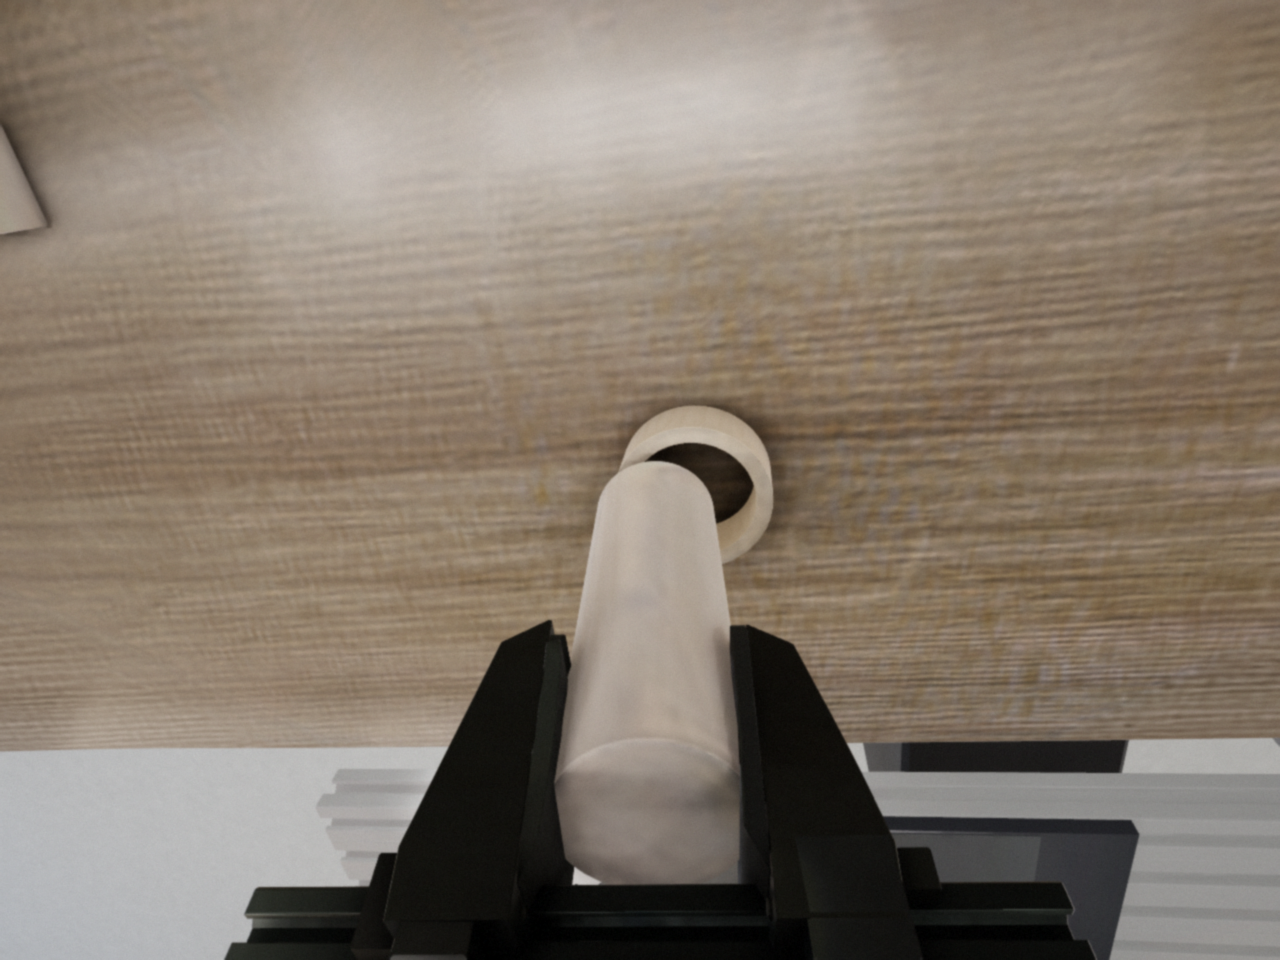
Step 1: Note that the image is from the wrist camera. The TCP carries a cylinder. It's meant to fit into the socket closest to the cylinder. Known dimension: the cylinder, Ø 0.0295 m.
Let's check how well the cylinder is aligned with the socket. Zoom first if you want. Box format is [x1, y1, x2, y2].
[300, 280, 930, 910]
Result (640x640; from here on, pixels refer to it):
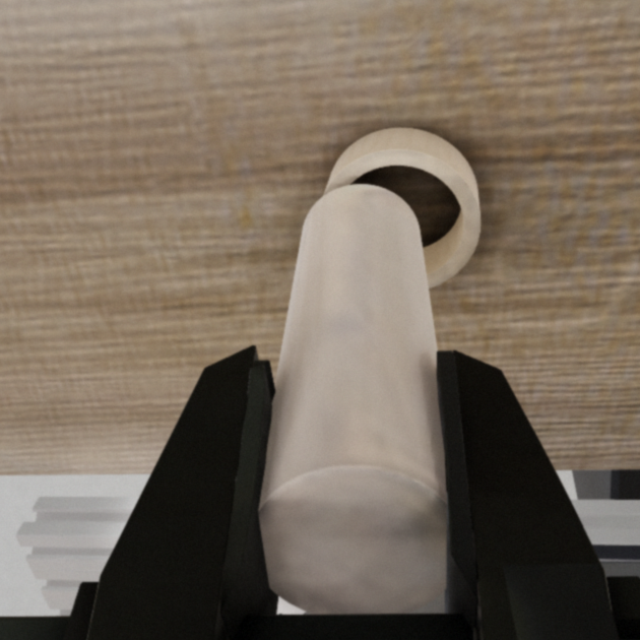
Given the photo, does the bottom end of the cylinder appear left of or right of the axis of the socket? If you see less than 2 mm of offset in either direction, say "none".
left
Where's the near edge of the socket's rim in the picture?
[409, 166]
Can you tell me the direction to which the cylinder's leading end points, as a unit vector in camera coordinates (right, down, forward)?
[0.03, -0.42, 0.91]
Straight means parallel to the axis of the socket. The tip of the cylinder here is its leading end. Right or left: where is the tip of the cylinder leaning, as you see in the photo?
left
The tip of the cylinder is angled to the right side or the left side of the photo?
It is angled to the left side.
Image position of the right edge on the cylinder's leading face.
[419, 245]
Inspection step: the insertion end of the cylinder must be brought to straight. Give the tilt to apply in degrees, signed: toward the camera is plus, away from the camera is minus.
2°
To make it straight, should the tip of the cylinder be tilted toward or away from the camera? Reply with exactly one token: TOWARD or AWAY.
TOWARD
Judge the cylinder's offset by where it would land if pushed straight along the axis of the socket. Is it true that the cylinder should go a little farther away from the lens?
No
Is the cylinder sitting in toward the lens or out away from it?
out
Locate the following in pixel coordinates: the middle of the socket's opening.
[398, 224]
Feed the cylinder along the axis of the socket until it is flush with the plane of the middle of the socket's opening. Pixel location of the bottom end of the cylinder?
[363, 228]
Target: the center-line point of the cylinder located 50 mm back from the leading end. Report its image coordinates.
[359, 359]
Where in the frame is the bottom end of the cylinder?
[361, 237]
